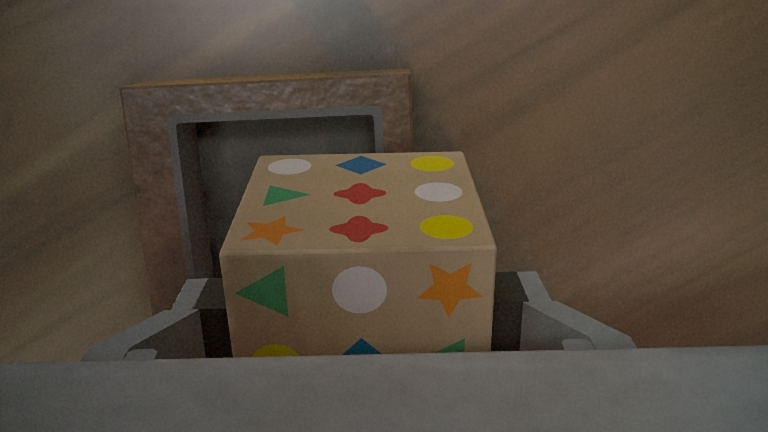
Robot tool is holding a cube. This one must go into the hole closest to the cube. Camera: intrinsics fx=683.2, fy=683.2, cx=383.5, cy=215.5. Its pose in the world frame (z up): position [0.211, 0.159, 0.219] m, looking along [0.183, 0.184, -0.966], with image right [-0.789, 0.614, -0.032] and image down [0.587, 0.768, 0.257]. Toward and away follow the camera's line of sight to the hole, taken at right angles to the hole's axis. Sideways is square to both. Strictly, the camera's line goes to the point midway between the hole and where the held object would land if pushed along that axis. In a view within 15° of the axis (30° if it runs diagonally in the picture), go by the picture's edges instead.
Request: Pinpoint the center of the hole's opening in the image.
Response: (282, 215)

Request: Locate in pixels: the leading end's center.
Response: (364, 243)

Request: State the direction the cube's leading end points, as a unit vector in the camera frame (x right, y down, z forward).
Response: [-0.02, -0.43, 0.90]

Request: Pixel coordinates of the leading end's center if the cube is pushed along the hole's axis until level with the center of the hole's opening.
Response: (365, 234)

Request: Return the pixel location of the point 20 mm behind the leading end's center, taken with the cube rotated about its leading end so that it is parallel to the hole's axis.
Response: (359, 266)

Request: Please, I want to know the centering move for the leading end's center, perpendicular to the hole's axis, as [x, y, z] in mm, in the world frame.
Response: [15.7, -19.4, 0.0]

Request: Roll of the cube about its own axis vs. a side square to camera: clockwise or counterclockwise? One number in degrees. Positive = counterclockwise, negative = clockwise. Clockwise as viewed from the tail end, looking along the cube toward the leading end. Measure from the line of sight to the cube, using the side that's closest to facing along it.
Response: 2

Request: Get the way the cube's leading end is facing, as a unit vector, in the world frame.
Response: [-0.07, -0.18, -0.98]

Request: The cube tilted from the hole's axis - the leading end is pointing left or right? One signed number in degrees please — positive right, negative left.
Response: -7

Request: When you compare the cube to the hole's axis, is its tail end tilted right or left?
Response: Right

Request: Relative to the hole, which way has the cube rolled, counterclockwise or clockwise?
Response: Clockwise

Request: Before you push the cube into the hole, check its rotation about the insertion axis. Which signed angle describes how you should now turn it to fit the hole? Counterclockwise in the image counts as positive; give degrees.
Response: +2°

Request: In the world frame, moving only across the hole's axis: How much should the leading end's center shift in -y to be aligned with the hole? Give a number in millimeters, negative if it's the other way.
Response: 19.4

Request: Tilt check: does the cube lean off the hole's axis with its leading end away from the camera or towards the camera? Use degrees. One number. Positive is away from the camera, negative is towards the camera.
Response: -9

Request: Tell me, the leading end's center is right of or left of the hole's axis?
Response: Right
